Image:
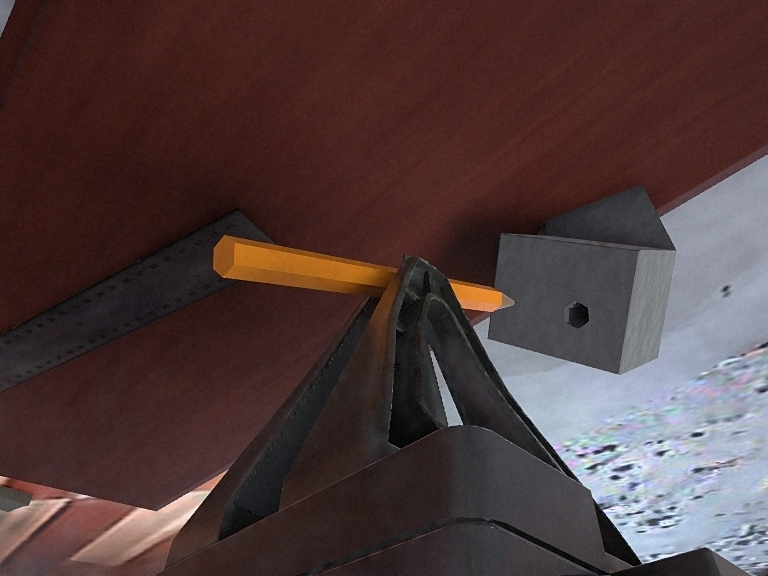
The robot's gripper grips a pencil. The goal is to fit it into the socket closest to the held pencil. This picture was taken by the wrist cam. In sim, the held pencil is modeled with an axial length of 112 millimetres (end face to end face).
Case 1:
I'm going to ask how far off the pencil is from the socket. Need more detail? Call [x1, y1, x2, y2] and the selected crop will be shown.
[430, 220, 600, 390]
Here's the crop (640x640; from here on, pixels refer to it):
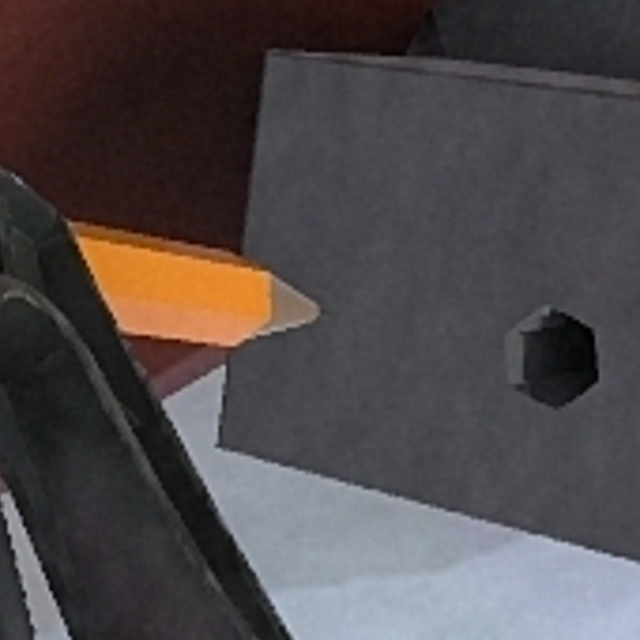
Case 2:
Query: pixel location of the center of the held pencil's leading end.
(331, 315)
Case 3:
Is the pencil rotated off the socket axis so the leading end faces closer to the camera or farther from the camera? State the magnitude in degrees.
3° farther
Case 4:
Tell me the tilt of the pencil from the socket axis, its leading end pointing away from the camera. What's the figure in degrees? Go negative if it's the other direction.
3
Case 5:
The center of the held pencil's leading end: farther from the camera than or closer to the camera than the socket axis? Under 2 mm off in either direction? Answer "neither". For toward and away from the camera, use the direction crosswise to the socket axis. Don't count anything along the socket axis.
farther
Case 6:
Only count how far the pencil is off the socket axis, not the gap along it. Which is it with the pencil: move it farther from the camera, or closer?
Move it closer to the camera, 6.3 mm.
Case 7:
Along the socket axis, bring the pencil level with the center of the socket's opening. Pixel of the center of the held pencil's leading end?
(476, 295)
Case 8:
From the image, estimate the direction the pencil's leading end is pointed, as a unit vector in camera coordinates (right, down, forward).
[0.66, 0.10, 0.75]
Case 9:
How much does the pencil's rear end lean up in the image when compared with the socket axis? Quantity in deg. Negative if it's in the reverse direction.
8
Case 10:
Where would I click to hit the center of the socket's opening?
(551, 357)
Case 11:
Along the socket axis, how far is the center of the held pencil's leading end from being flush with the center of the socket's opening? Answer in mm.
28.7 mm
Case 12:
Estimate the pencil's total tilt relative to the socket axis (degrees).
8
